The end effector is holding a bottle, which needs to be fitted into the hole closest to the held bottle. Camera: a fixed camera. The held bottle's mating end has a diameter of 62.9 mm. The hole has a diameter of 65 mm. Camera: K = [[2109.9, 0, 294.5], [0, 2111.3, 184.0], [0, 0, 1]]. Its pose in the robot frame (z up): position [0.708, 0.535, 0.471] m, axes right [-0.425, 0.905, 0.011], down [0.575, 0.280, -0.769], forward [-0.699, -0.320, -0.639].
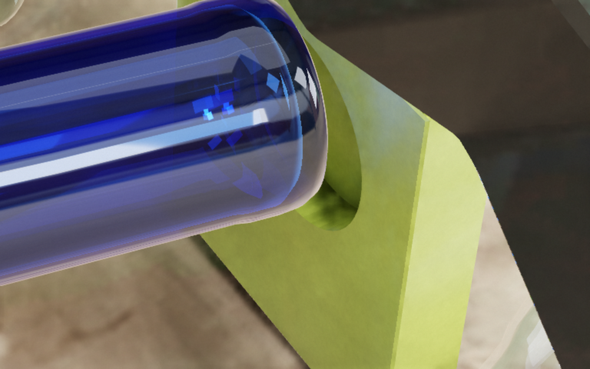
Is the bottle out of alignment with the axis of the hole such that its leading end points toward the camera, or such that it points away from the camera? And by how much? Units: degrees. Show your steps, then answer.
Leading end at [289, 94]
50 mm back along its center line: [123, 136]
If it were straight, that would be at [135, 154]
The difference has a component of 6.5 px away from the camera
At about 1.34 px/mm, that's 6.5 / 1.34 = 4.9 mm
Its back end leans asin(4.9 / 50) = 6° that way, so its leading end points toward the camera
=> 6° toward
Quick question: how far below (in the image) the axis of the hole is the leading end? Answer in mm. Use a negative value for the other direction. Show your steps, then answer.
Leading end at [289, 94], hole at [297, 125]
Gap along the axis ≈ 5.5 mm
Pushed straight in, it lands at [306, 88]
Its miss has a component of 31.2 px up in the image
Scale that way ≈ 3.51 px/mm
Offset = 31.2 / 3.51 = 8.9 mm
=> -8.9
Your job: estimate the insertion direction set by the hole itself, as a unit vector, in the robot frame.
[-0.85, 0.53, 0.00]
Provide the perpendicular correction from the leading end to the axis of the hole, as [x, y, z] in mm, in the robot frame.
[-2.1, -3.3, -15.7]
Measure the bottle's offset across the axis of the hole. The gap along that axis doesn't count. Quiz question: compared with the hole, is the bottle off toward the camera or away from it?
Toward it
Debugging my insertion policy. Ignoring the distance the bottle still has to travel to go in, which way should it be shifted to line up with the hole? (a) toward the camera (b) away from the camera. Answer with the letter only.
b
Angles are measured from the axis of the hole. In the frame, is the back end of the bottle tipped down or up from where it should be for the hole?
up
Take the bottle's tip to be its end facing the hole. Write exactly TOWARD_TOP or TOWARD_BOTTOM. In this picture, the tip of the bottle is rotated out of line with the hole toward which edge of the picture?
TOWARD_BOTTOM
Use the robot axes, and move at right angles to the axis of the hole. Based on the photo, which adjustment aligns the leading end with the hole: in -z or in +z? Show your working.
Move down in the image ≈ 8.9 mm, along [0.36, 0.58, -0.73]
Move away from the camera ≈ 13.6 mm, along [-0.39, -0.62, -0.68]
z: 8.9 × -0.73 + 13.6 × -0.68 = -15.7 mm
=> -z
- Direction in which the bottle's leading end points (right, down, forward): [0.91, -0.24, 0.34]
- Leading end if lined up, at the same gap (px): [282, 131]
